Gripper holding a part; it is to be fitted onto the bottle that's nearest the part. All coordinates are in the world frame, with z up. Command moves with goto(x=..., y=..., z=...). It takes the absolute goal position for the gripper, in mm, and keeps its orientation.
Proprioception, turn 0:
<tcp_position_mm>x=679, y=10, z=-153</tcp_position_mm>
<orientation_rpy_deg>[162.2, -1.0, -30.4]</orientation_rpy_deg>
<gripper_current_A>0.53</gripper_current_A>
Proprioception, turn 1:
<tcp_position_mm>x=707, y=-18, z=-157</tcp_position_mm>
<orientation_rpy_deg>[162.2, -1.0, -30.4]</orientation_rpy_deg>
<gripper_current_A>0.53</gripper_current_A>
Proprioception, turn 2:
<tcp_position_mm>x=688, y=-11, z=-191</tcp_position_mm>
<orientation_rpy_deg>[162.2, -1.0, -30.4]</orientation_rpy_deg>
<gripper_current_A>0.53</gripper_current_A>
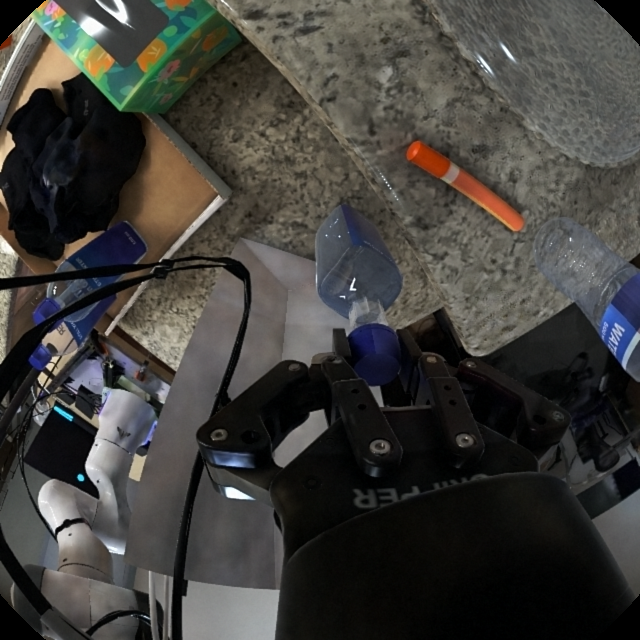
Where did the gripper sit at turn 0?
x=679, y=10, z=-153
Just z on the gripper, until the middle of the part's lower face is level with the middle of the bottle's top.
goto(x=688, y=-11, z=-224)
